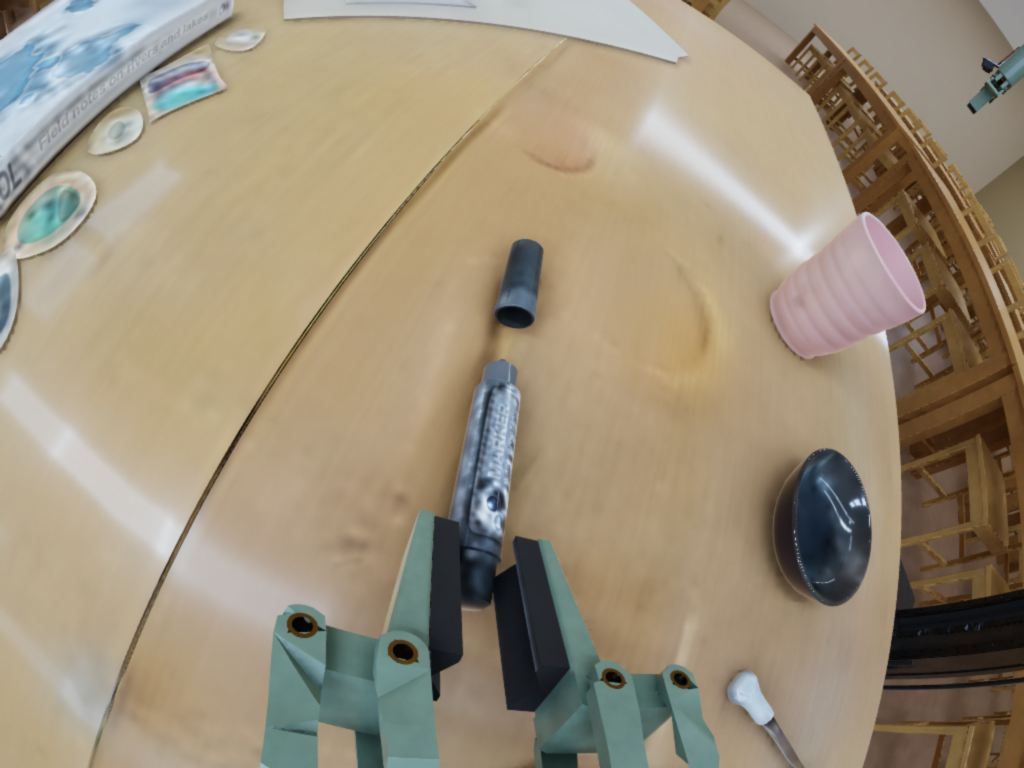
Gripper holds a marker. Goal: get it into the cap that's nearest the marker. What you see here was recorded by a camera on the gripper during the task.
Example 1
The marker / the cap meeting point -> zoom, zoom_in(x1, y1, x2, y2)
zoom_in(420, 300, 620, 500)
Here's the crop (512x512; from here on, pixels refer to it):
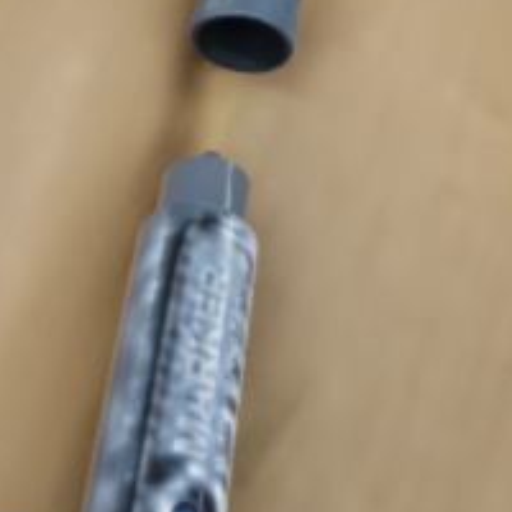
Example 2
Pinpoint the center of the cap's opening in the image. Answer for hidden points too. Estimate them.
(241, 44)
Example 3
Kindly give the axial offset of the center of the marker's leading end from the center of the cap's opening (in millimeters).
21.9 mm
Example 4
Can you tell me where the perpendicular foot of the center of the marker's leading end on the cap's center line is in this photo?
(222, 150)
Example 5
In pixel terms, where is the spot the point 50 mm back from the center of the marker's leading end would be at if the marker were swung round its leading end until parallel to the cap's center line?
(159, 437)
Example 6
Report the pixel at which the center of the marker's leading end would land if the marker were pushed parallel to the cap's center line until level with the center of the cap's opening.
(232, 48)
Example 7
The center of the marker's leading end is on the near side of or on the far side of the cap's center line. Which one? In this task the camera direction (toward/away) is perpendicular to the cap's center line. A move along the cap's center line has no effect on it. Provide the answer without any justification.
far side
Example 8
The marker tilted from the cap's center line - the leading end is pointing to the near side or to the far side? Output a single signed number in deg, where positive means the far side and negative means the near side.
15
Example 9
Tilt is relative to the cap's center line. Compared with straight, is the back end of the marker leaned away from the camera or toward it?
Toward the camera
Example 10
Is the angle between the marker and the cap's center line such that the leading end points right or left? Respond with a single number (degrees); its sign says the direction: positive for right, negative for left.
-1
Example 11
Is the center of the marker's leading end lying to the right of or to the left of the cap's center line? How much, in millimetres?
left, 1.5 mm
